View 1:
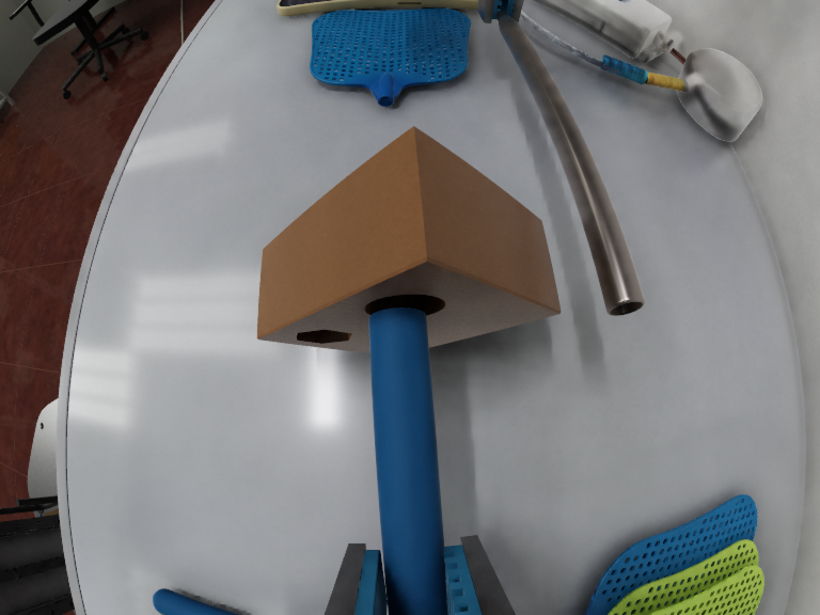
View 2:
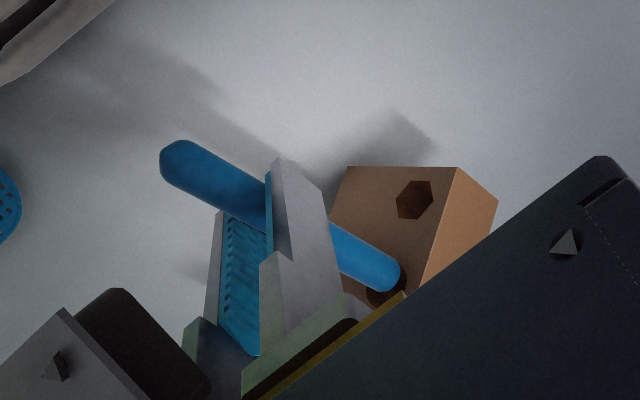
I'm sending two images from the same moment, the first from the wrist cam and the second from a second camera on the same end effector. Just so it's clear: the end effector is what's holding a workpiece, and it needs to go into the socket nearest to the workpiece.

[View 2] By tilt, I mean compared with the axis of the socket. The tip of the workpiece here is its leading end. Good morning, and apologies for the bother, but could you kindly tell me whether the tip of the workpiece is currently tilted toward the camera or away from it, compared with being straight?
Away

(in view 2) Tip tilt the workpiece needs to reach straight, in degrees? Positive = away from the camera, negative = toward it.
-2°

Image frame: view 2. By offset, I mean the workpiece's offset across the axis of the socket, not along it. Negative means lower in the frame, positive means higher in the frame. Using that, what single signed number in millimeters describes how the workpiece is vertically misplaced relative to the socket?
+3 mm

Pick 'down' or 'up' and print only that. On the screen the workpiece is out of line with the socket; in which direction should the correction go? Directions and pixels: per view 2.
down

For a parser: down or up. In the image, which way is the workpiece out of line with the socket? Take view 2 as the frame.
up

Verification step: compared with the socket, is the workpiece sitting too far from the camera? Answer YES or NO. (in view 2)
YES

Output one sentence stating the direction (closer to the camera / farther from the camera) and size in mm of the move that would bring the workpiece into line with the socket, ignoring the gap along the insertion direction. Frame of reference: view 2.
Move it 1 mm closer to the camera.

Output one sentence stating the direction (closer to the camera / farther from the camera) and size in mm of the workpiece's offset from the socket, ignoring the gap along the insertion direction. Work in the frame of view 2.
The workpiece is 1 mm farther from the camera.
